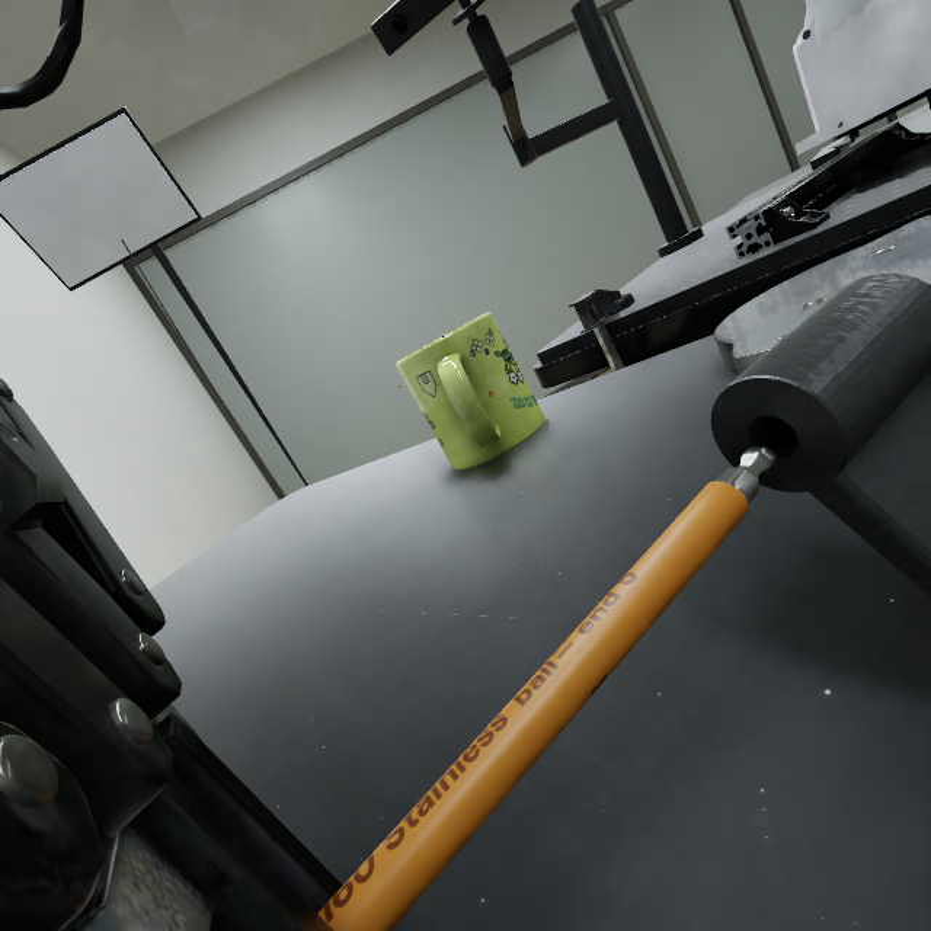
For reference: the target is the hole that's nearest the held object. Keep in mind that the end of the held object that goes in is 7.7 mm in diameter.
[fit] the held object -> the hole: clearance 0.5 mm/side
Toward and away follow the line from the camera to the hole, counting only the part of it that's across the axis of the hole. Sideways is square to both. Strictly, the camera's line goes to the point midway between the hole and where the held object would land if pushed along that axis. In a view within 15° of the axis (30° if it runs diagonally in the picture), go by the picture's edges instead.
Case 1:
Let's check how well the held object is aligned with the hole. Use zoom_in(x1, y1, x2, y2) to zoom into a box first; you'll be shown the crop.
zoom_in(630, 360, 810, 540)
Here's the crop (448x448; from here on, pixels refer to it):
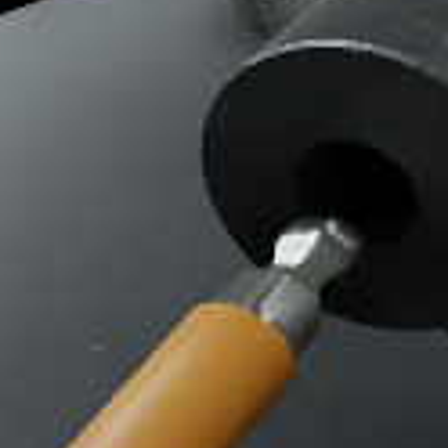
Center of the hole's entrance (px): [353, 193]
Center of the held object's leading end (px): [337, 236]
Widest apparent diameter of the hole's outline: 133 px
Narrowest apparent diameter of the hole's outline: 97 px
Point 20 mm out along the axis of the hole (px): [193, 348]
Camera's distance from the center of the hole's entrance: 11.4 cm
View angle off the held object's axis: 51 degrees
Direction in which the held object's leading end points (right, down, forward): [0.71, -0.62, 0.32]
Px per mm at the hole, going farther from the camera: 11.3
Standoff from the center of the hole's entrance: 2.5 mm
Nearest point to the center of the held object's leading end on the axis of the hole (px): [334, 211]
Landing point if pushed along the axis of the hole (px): [356, 218]

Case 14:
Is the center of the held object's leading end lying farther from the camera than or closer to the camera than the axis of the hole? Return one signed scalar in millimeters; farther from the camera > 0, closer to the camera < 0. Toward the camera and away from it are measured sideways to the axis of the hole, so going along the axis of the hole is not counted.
1.6

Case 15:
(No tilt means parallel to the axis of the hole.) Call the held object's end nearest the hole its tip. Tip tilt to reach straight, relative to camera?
8° away from the camera.

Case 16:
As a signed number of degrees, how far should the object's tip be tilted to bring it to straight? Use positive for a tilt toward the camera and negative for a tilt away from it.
-8°

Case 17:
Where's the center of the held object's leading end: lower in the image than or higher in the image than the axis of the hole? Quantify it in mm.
Lower, 1.3 mm

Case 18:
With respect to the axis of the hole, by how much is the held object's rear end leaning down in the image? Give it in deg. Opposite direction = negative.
3

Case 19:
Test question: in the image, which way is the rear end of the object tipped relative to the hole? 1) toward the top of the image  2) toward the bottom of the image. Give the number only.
2
